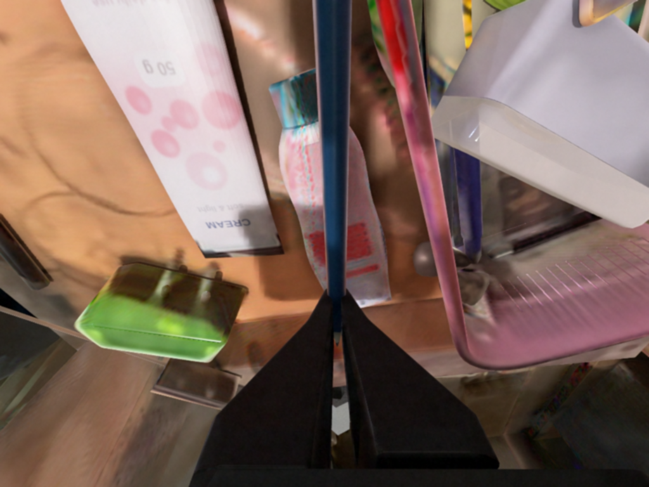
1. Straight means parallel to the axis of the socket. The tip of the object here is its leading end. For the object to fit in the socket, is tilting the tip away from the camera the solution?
No
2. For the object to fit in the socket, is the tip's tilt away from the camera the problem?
Yes
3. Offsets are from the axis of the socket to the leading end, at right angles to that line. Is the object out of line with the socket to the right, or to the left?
right
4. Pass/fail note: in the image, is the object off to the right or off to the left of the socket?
Off to the right
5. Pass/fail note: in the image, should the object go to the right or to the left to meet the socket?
To the left
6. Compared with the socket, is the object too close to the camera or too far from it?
Too close
